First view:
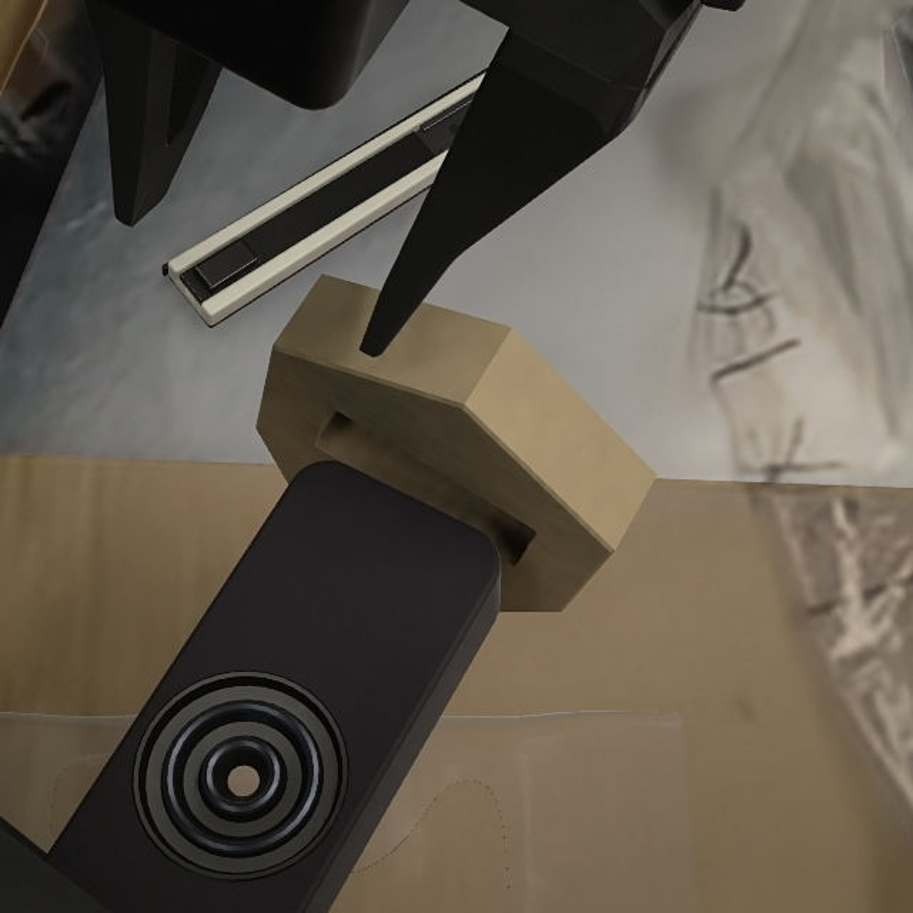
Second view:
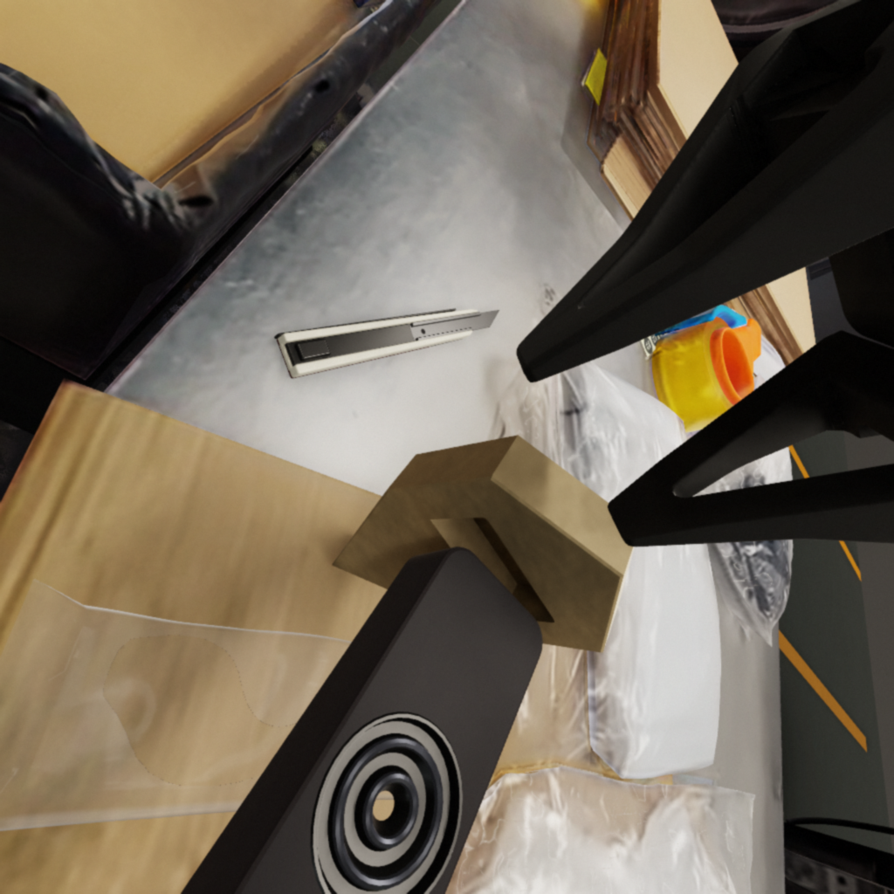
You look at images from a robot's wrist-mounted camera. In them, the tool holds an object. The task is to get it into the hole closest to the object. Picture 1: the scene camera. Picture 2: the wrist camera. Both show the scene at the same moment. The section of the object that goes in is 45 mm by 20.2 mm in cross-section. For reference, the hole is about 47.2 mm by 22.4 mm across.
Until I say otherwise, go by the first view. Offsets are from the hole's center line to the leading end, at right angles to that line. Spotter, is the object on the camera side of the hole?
No
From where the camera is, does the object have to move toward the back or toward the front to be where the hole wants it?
front
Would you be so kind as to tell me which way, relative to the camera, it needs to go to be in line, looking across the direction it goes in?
Toward the camera
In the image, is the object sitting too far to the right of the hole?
Yes
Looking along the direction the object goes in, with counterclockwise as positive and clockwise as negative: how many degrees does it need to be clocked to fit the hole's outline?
-12°
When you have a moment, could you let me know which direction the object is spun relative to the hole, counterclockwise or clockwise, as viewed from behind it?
Counterclockwise
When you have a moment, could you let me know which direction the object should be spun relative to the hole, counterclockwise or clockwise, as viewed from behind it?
Clockwise
